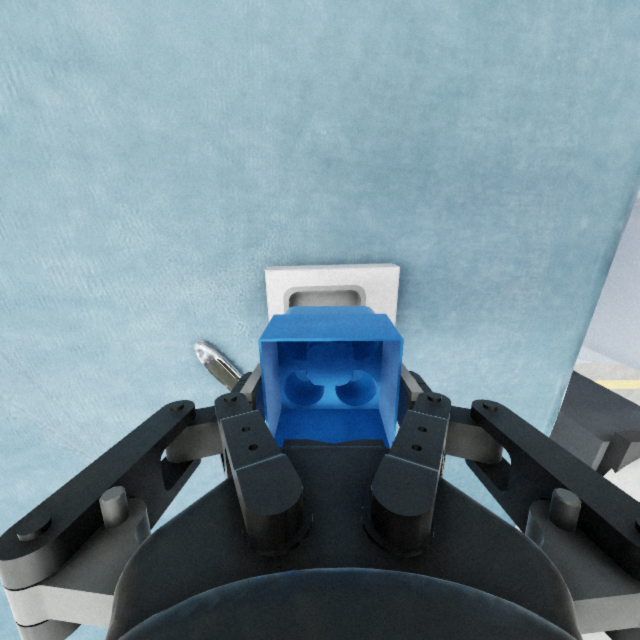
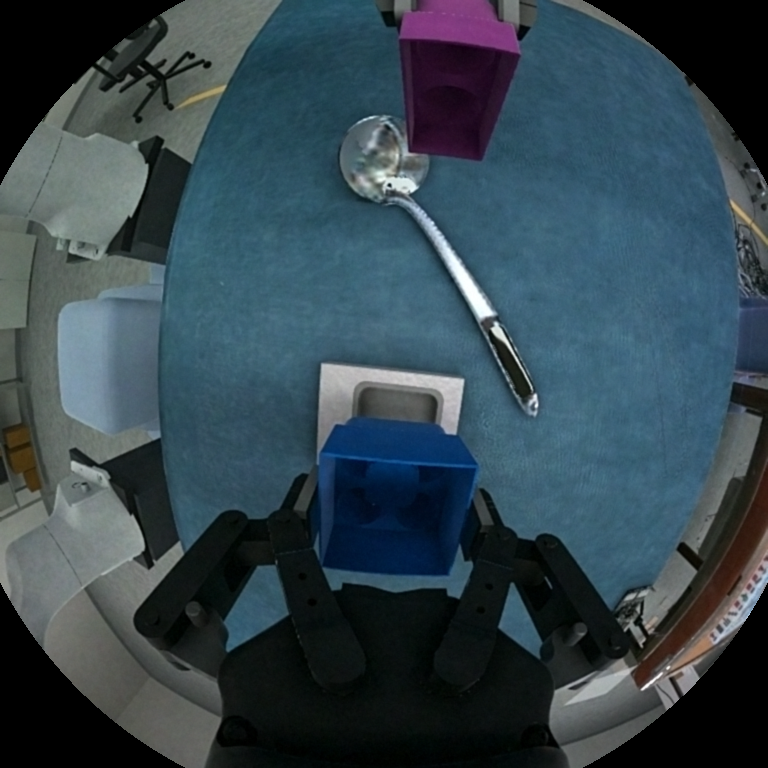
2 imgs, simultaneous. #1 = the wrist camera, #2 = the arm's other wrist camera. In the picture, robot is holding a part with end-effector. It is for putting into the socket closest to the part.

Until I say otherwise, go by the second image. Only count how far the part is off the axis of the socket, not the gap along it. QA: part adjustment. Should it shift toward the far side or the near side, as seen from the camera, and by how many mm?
Near side, 4.9 mm
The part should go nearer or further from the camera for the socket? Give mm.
Nearer, 4.9 mm.
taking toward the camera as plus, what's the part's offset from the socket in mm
-4.9 mm
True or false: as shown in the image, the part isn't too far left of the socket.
True
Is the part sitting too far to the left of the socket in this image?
No
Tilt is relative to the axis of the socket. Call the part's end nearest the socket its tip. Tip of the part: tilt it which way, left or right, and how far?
6° to the right
